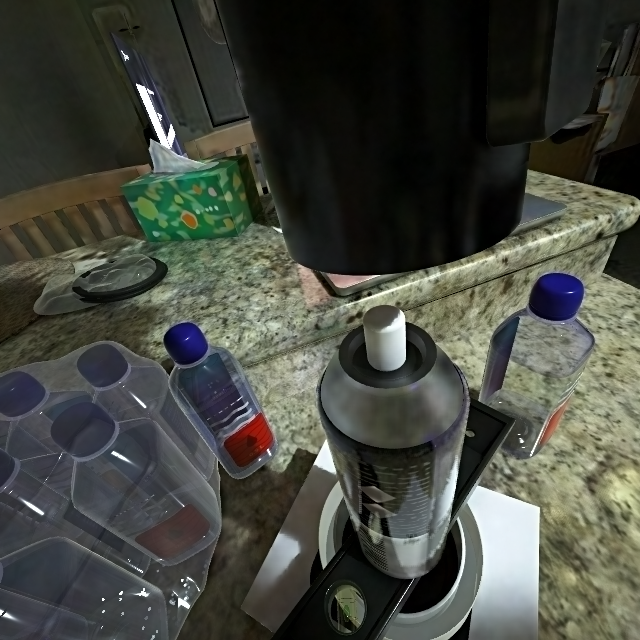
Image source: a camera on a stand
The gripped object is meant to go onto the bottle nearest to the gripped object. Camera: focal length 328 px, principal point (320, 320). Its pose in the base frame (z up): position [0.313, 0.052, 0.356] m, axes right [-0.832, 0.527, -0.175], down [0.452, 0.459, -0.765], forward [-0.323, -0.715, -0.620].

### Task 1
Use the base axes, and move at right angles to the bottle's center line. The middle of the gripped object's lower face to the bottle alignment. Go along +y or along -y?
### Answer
-y
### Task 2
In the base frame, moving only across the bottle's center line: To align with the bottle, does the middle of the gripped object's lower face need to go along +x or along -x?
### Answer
+x
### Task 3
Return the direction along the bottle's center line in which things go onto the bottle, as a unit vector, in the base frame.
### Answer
[0.00, 0.00, -1.00]
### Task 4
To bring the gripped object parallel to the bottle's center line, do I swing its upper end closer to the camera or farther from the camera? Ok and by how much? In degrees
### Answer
closer, 5°
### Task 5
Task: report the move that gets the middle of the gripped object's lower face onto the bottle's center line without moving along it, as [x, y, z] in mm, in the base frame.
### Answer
[3.7, -1.5, 0.0]
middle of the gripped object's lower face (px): (393, 222)
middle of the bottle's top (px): (383, 315)
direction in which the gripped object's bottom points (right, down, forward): [0.22, 0.81, 0.55]
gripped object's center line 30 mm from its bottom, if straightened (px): (387, 63)
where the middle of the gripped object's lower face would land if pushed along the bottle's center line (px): (397, 312)
